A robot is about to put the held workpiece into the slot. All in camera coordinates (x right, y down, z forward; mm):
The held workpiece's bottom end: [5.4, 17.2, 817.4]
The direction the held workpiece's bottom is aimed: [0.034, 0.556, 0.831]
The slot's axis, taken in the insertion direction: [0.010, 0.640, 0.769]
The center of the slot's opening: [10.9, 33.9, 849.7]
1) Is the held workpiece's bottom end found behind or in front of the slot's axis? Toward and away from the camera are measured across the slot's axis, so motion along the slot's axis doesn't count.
in front

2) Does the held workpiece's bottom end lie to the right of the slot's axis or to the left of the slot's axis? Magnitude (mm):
left, 5.1 mm

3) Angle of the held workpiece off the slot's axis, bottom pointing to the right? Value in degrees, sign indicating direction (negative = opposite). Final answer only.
1.3

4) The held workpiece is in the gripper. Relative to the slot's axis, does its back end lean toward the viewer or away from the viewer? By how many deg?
toward, 6.0°
